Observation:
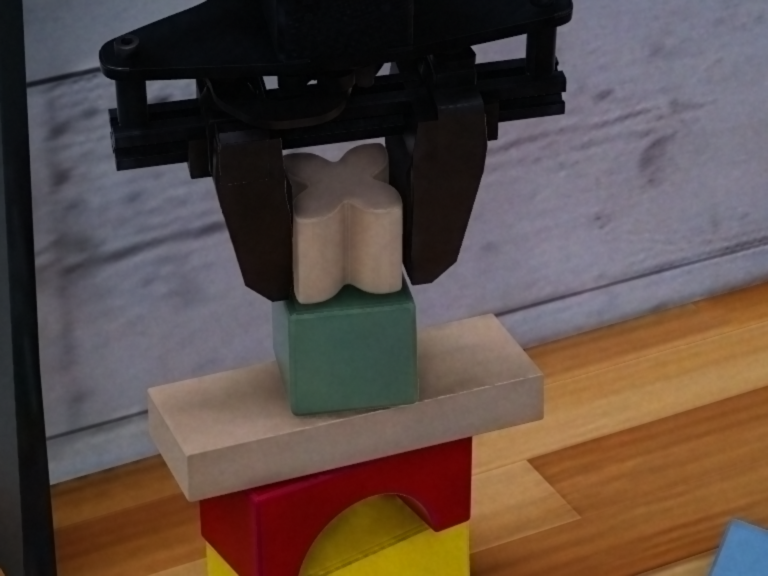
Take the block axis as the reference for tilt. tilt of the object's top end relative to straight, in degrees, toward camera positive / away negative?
+9.5°

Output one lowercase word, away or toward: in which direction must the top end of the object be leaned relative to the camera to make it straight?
away
